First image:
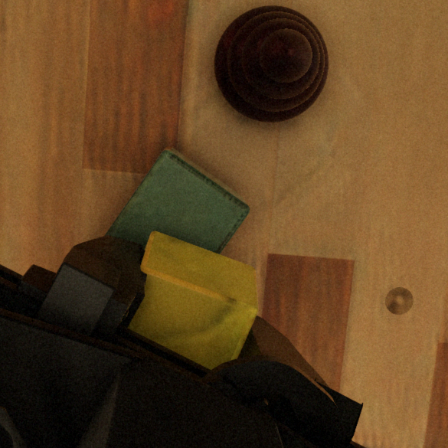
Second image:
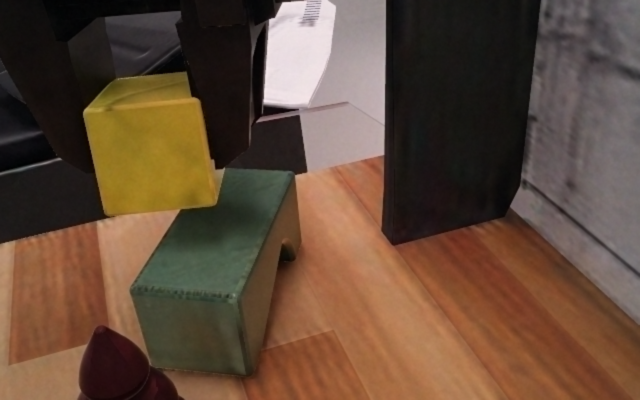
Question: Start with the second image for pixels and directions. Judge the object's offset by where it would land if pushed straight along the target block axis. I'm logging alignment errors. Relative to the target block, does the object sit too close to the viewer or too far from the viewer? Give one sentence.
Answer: It sits too far from the viewer.
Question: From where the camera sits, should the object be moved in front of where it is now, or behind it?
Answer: in front
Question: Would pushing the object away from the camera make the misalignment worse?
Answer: Yes
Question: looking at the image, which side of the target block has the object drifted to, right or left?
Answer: left
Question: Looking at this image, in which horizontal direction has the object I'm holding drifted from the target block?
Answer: To the left.
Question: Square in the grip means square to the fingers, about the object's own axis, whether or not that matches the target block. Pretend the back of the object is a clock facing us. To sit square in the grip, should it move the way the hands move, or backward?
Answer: It should move the way the hands move, 7.9°.
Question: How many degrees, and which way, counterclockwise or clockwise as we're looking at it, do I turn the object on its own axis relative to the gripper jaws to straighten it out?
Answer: 7.9 degrees clockwise
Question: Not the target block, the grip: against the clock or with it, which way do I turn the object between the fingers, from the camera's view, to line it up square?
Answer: with
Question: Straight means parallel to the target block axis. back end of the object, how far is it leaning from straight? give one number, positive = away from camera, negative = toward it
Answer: +8.1°
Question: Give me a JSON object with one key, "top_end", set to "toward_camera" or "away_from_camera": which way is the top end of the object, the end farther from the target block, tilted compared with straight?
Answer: {"top_end": "away_from_camera"}
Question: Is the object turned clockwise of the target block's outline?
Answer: No.
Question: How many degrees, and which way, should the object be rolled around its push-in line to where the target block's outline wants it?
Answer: 14.0° clockwise.
